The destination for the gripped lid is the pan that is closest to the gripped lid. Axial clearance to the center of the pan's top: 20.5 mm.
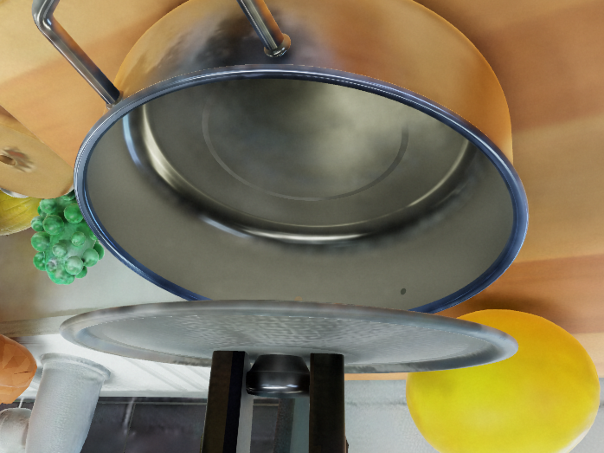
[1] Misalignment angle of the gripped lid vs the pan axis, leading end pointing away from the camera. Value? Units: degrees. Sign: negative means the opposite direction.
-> -13

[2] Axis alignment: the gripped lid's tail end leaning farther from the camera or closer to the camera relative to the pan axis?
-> Farther

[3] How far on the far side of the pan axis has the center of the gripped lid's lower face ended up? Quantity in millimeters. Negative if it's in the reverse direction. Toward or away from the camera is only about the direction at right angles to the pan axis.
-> +10.3

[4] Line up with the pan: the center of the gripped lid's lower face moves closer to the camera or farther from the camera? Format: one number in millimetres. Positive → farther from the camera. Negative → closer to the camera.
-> -10.3

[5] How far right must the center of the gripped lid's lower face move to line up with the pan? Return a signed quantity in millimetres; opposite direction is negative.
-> -1.7

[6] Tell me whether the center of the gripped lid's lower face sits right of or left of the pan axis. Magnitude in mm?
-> 1.7 mm right

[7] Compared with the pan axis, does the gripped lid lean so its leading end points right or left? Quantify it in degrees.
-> 6° left

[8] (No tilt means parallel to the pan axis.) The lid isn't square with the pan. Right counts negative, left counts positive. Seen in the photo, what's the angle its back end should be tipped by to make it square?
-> 6°

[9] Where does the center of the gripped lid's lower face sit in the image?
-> x=280, y=341

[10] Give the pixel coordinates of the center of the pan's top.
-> x=287, y=242

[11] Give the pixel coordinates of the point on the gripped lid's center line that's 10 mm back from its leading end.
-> x=279, y=384

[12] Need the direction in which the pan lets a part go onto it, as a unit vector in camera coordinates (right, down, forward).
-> [0.16, -0.90, 0.40]

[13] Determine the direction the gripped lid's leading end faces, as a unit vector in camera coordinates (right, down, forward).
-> [0.05, -0.98, 0.19]

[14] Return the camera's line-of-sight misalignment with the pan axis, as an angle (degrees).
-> 59

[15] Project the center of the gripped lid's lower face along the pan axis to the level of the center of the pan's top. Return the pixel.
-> x=291, y=264
